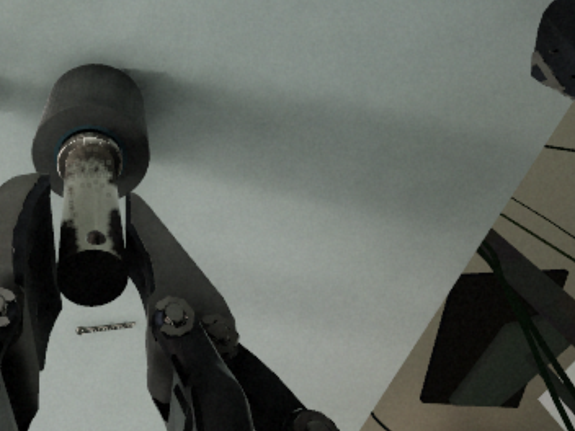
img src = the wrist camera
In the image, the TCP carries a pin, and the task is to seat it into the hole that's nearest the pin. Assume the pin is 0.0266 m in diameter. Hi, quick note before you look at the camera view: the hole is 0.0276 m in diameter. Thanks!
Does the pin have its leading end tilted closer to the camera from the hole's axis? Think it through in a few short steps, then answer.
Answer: If it were straight, the pin would be seen about 34° from end-on
It's seen about 29° from end-on
Its back end leans 34 - 29 = 5° closer to the camera, so its leading end points farther from the camera
Answer: No
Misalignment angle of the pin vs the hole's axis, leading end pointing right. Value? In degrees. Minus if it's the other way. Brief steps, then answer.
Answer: Leading end at (89,161)
50 mm back along its center line: (91,242)
If it were straight, that would be at (79,252)
The difference has a component of 11.0 px right
At about 3.31 px/mm, that's 11.0 / 3.31 = 3.3 mm
Its back end leans asin(3.3 / 50) = 4° that way, so its leading end points left
Answer: -4
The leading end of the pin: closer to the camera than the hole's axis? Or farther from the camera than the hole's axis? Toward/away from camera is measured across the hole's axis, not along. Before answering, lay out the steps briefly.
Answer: Leading end at (89,161), hole at (90,157)
Gap along the axis ≈ 5.5 mm
Pushed straight in, it lands at (90,153)
Its miss has a component of 3.5 px closer to the camera
Scale that way ≈ 2.02 px/mm
Offset = 3.5 / 2.02 = 1.7 mm
Answer: Closer
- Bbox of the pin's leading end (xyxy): [57, 131, 122, 189]
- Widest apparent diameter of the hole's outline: 65 px
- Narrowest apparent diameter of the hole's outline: 55 px
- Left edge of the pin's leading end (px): (57,158)
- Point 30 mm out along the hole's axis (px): (85,203)
